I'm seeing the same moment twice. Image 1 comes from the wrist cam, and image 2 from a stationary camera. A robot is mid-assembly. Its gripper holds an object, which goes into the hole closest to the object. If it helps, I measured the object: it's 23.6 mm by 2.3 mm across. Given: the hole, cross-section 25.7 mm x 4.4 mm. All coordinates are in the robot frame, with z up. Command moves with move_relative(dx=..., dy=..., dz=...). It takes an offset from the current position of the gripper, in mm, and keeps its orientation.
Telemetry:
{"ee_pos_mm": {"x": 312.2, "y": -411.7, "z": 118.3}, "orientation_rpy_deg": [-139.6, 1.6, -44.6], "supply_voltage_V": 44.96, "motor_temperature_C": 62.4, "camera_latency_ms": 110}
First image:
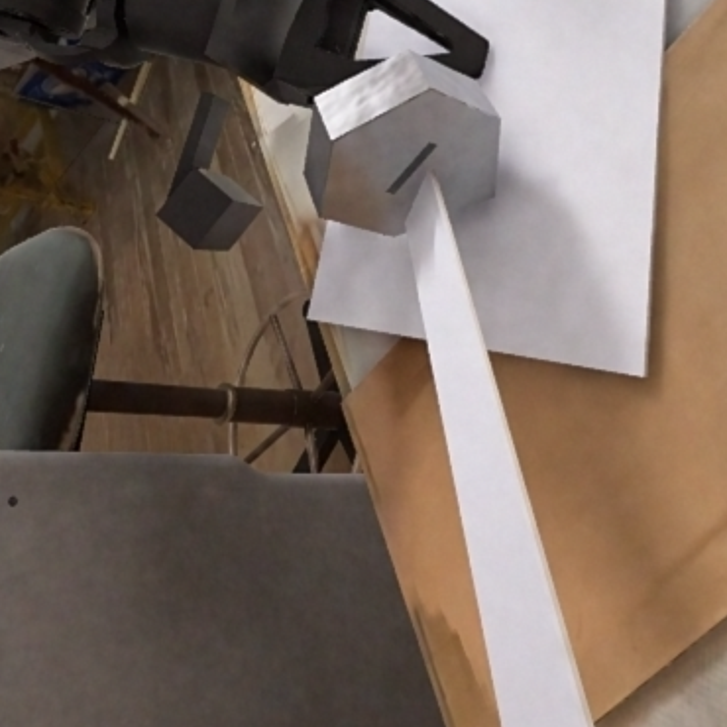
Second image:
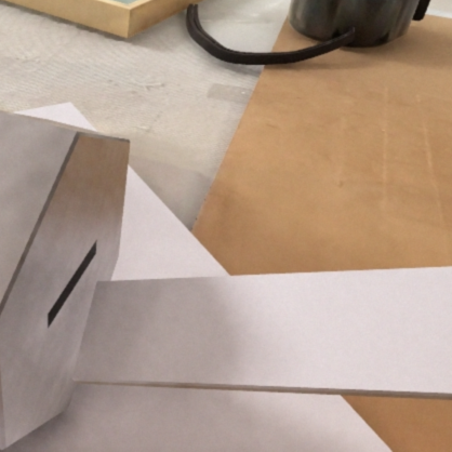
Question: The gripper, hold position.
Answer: move_relative(dx=0.0, dy=0.0, dz=0.0)
